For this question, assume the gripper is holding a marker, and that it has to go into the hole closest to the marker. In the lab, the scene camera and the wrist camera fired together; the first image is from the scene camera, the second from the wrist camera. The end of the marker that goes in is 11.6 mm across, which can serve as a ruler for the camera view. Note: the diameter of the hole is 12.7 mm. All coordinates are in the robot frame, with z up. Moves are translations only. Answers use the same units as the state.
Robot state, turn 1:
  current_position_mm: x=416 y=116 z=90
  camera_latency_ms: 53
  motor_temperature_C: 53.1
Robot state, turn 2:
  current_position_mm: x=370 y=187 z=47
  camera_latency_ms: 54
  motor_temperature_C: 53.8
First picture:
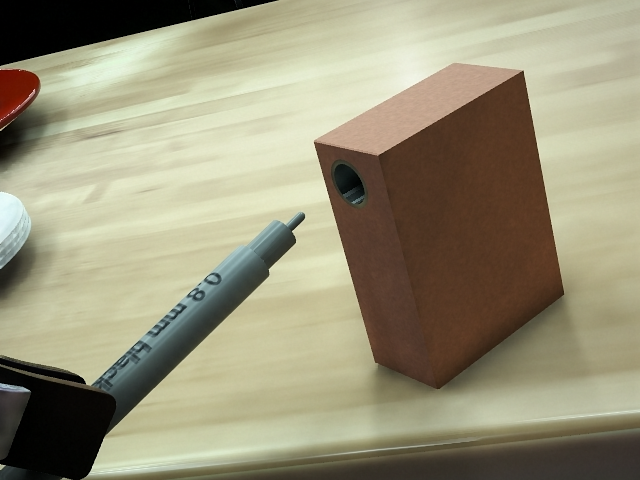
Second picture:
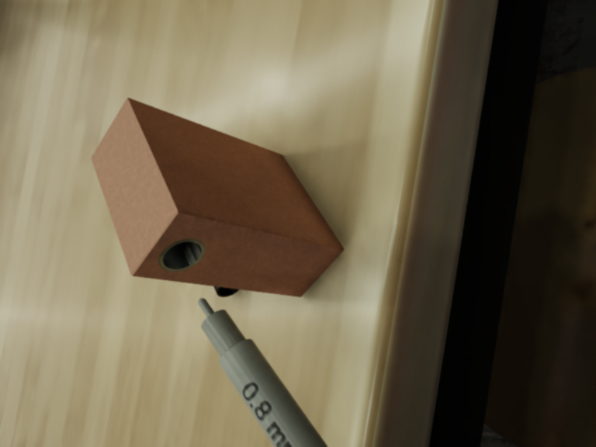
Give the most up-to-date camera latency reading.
54 ms
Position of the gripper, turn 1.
x=416 y=116 z=90
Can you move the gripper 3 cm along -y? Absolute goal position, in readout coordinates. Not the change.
x=370 y=157 z=47
